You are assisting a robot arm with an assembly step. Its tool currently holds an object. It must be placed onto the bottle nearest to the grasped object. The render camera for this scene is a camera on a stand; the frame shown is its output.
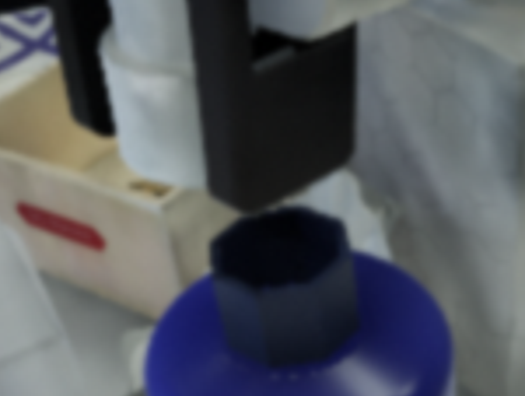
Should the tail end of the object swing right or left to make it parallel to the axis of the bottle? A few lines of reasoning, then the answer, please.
Bottom at (215, 133)
10 mm back along its center line: (207, 73)
If it were straight, that would be at (201, 73)
The difference has a component of 5.7 px right
At about 7.32 px/mm, that's 5.7 / 7.32 = 0.8 mm
Its tail end leans asin(0.8 / 10) = 5° that way, so its bottom points left
Final answer: Left

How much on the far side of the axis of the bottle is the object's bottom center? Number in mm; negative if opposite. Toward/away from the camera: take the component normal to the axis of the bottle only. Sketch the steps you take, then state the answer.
Bottom at (215, 133), bottle at (279, 247)
Gap along the axis ≈ 16.4 mm
Pushed straight on, it lands at (235, 223)
Its miss has a component of 31.8 px away from the camera
Scale that way ≈ 3.93 px/mm
Offset = 31.8 / 3.93 = 8.1 mm
Final answer: 8.1

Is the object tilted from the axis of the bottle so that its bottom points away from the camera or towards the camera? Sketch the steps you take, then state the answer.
If it were straight, the object would be seen about 60° from end-on
It's seen about 58° from end-on
Its tail end leans 60 - 58 = 2° towards the camera, so its bottom points away from the camera
Final answer: Away

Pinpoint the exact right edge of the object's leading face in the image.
(312, 122)

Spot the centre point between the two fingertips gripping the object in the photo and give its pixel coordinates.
(210, 140)

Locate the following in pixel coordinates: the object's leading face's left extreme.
(119, 146)

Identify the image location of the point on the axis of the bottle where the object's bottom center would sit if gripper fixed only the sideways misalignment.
(261, 154)
